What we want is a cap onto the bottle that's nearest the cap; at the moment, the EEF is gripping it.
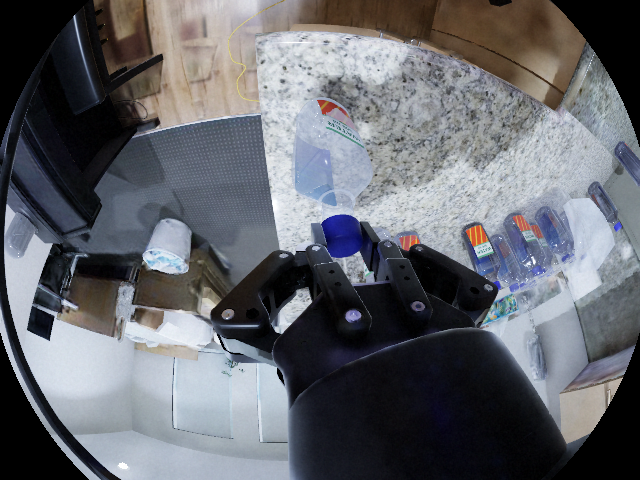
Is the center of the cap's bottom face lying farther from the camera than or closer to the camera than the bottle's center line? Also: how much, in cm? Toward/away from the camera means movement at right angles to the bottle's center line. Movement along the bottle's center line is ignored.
farther, 0.20 cm
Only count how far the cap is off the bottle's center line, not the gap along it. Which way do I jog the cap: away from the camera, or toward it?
toward
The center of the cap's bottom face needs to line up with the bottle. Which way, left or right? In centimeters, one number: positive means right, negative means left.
+0.02
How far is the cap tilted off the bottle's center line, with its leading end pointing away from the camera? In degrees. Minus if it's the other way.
+4
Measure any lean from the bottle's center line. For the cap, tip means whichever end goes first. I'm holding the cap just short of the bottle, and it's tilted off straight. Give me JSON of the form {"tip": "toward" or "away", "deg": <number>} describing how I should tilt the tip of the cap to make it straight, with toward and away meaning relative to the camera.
{"tip": "toward", "deg": 4}
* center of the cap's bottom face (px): (339, 228)
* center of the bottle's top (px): (338, 217)
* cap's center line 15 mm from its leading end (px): (342, 244)
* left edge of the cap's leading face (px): (319, 231)
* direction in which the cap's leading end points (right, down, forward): [-0.08, -0.79, 0.60]
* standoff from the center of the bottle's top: 0.82 cm
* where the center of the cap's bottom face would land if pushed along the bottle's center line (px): (338, 219)
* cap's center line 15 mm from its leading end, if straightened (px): (341, 244)
